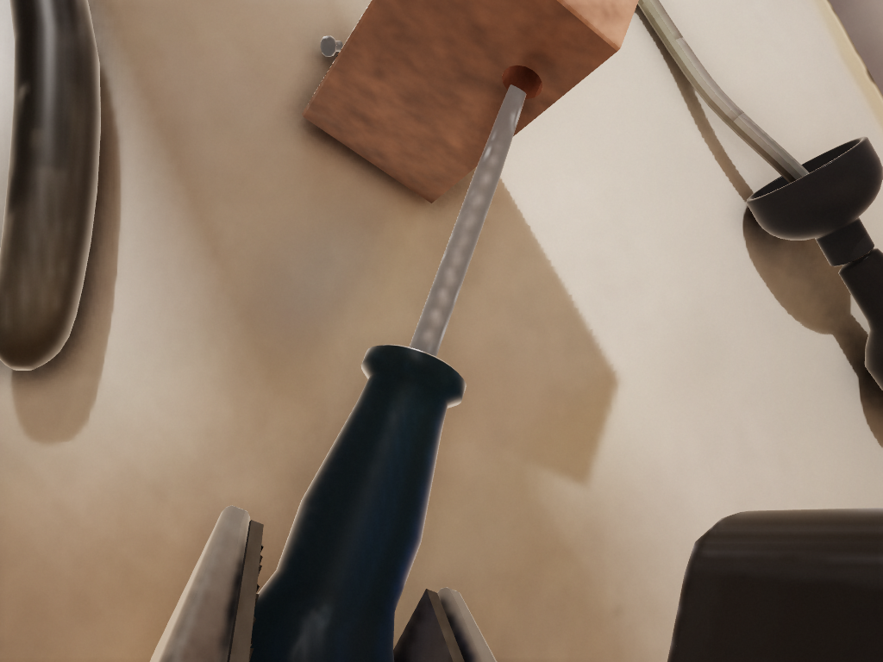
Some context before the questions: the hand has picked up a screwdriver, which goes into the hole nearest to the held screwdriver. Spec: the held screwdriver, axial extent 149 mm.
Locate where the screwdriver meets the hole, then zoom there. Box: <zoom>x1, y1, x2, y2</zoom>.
<zoom>410, 10, 600, 200</zoom>
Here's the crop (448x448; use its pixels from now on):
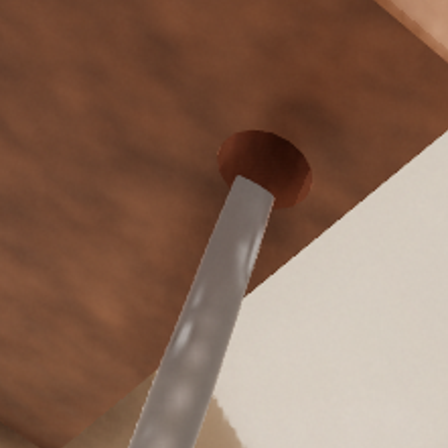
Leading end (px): (255, 186)
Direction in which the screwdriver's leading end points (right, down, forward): [0.31, -0.87, 0.39]
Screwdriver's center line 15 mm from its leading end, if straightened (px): (200, 311)
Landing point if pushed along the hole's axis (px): (263, 169)
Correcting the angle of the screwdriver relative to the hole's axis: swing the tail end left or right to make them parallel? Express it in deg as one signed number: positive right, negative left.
-3
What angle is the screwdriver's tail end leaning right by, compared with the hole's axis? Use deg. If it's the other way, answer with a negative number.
3
